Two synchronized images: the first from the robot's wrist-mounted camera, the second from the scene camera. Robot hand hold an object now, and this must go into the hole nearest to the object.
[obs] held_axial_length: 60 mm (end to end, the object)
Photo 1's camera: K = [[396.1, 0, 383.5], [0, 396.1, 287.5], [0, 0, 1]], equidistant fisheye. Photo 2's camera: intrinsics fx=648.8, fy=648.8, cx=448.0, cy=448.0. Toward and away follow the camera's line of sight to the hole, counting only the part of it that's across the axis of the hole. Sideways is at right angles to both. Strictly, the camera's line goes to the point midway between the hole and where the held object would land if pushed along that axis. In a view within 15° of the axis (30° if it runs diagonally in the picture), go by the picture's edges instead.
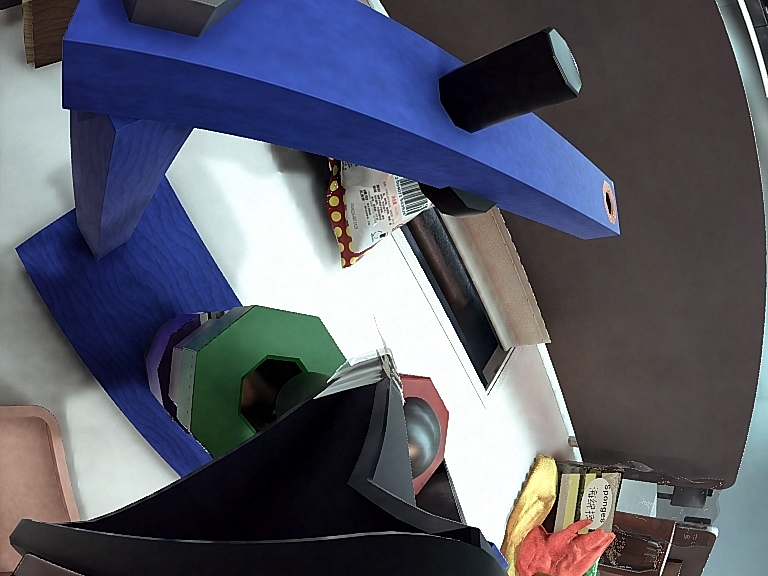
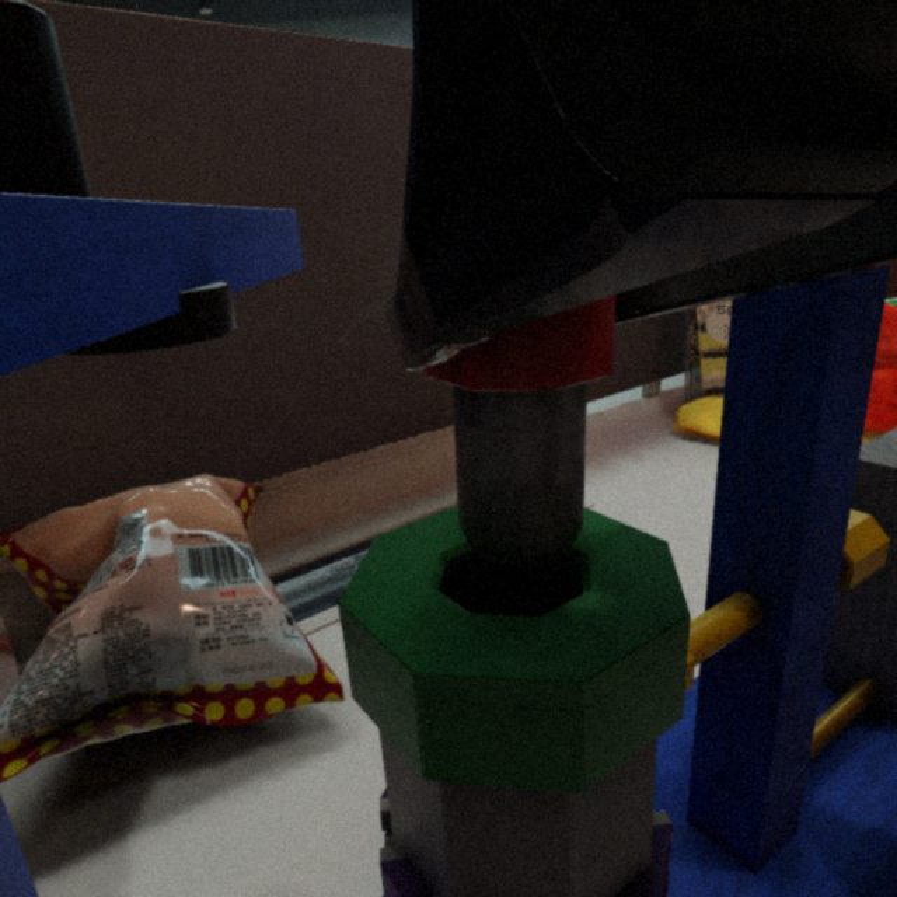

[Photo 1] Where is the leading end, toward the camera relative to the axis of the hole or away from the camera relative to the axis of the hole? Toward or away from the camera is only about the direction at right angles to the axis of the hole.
Away

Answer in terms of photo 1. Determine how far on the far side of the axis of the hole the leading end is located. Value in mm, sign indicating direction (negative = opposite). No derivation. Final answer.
8

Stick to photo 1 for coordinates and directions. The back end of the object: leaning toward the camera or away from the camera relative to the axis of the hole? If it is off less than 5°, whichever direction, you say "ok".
ok
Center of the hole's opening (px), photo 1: (278, 398)
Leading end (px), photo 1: (301, 404)
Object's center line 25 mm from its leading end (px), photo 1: (342, 419)
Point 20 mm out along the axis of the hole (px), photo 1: (308, 408)
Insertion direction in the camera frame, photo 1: [-0.67, 0.07, 0.74]
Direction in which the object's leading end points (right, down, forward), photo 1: [-0.66, 0.06, 0.75]
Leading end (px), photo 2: (520, 541)
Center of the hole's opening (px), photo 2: (509, 571)
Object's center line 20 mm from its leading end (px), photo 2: (519, 449)
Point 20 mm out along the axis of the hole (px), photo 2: (507, 475)
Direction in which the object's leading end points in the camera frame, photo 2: [0.05, 0.94, 0.35]
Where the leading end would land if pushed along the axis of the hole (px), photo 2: (520, 551)
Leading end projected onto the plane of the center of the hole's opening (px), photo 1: (298, 403)

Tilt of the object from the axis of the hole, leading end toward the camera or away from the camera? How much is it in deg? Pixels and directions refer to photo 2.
Away, 1°

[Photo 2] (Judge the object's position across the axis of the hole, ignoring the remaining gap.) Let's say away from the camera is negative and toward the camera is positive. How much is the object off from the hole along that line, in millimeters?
-8 mm

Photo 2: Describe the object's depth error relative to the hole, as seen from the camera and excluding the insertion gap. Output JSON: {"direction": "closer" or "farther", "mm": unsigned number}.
{"direction": "farther", "mm": 8}
